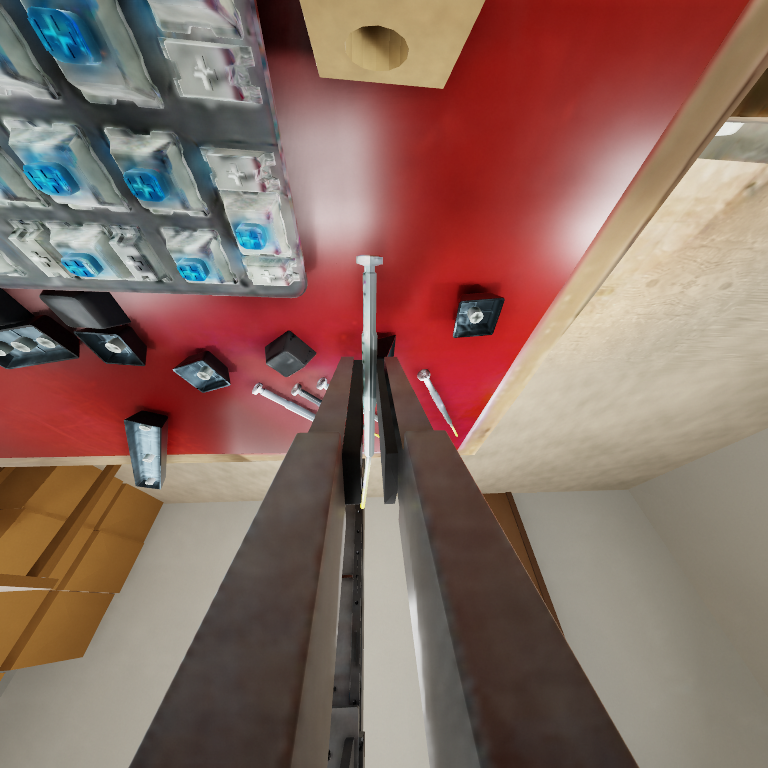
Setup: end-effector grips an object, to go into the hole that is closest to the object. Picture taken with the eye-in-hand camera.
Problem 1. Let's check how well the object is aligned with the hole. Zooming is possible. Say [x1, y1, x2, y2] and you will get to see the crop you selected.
[190, 0, 630, 440]
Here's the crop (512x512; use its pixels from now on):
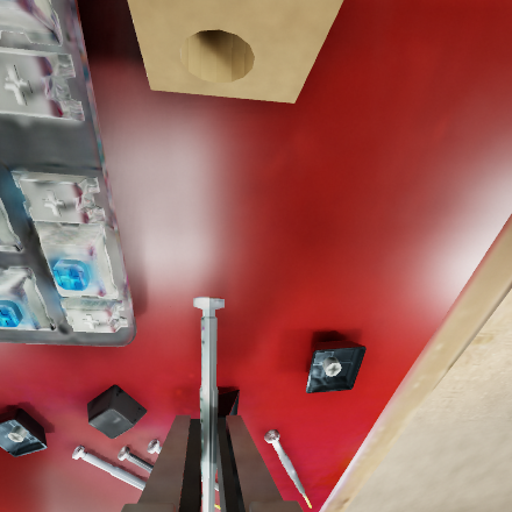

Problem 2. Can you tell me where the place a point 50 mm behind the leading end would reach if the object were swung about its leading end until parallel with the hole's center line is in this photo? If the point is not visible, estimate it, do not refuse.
x=207, y=480

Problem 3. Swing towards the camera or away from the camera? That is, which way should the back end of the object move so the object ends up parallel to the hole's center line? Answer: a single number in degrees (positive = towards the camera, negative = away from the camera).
-3

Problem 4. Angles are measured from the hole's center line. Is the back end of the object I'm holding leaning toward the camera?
Yes.

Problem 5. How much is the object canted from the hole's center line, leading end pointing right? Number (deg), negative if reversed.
0

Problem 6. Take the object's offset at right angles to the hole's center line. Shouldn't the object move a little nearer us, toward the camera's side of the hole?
Yes

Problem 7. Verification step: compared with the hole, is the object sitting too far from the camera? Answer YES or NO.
YES

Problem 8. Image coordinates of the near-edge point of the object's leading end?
x=209, y=296

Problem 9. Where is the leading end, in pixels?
x=209, y=296

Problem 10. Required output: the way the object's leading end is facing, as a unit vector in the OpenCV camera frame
[0.04, -0.90, -0.42]

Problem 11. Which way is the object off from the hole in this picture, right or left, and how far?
Left, 0.9 mm

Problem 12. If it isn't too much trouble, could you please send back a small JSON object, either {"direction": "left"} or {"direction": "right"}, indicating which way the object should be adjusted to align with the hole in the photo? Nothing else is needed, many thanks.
{"direction": "right"}

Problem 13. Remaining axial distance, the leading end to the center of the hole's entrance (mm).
31.7 mm

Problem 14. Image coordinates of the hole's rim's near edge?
x=218, y=29

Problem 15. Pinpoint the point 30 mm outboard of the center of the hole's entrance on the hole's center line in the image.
x=213, y=287

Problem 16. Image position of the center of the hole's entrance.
x=217, y=59

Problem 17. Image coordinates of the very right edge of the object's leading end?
x=225, y=297

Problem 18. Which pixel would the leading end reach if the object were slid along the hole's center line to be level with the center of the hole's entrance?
x=211, y=94
